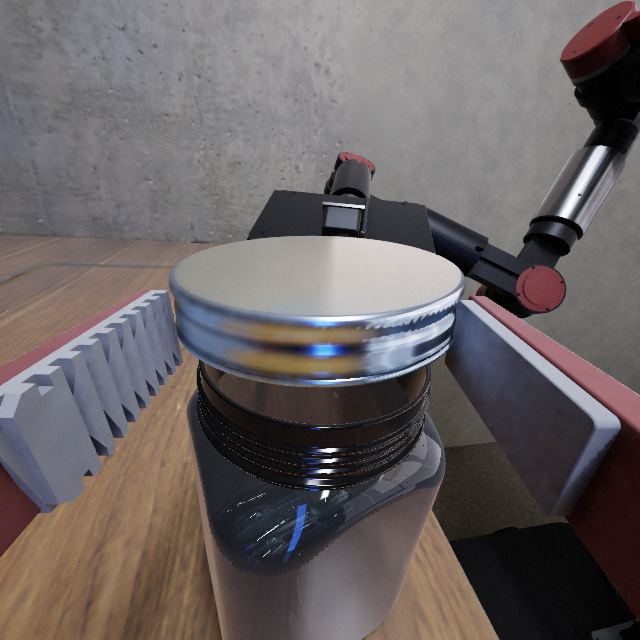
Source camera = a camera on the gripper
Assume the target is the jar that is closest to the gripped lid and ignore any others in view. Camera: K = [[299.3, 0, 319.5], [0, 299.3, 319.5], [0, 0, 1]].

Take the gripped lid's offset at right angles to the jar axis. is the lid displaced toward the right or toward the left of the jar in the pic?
toward the left
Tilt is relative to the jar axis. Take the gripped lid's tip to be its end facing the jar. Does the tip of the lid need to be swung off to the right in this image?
No.
